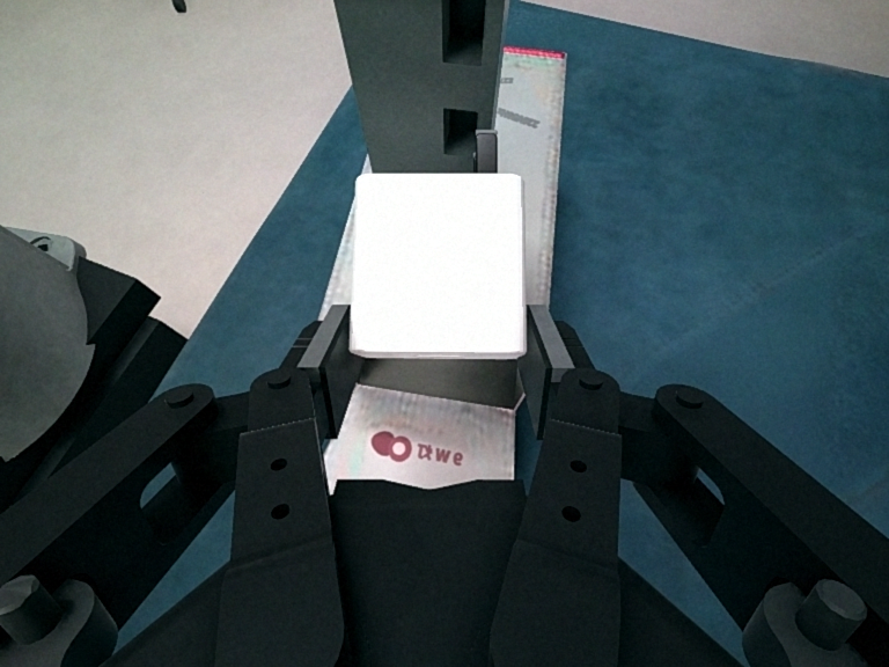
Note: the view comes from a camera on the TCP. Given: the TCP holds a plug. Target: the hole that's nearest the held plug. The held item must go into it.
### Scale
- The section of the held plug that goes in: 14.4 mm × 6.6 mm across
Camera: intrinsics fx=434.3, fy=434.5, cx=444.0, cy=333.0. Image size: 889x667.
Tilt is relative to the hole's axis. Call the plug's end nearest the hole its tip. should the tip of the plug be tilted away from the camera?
yes

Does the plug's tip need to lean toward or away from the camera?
It needs to lean away from the camera.

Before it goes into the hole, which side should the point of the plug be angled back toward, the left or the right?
It should be angled back toward the right.

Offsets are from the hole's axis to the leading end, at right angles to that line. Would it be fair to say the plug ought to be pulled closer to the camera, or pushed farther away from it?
pushed

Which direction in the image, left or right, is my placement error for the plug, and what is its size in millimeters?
Right, 8.4 mm

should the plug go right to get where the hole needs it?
no

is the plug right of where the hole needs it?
yes
